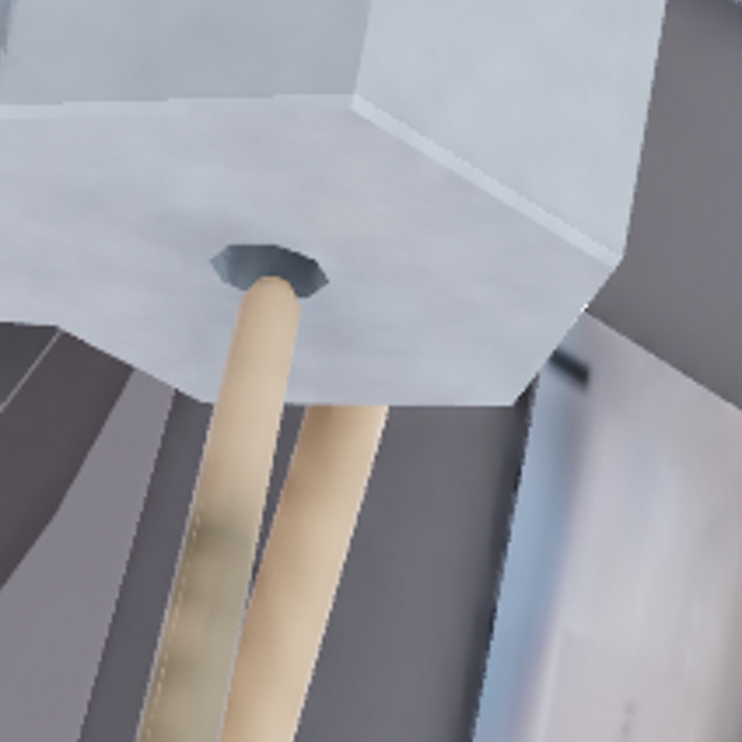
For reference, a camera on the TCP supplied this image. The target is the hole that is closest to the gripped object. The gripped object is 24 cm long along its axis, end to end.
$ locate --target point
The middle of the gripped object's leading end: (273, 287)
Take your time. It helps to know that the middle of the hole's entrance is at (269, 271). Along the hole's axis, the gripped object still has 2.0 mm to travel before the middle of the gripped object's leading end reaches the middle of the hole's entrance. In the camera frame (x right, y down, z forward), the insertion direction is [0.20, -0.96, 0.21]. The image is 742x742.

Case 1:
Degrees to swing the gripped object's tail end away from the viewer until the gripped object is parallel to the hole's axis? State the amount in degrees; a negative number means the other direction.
8

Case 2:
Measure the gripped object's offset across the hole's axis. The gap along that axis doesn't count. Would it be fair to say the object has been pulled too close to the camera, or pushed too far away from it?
pulled

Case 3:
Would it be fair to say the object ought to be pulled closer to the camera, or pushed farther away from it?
pushed

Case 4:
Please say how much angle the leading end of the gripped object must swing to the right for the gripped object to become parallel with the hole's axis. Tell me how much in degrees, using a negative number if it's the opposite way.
-1

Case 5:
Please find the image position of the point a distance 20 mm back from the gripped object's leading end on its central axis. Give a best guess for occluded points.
(202, 624)

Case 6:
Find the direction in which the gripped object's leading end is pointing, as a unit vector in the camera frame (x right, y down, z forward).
[0.21, -0.91, 0.35]

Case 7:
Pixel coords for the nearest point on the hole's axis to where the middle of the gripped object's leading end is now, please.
(262, 306)

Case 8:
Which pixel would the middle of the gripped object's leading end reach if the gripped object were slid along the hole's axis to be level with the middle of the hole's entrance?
(280, 252)

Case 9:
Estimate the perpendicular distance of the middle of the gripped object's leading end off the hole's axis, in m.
0.0024 m

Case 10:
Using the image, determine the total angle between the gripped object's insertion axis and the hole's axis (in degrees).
8°
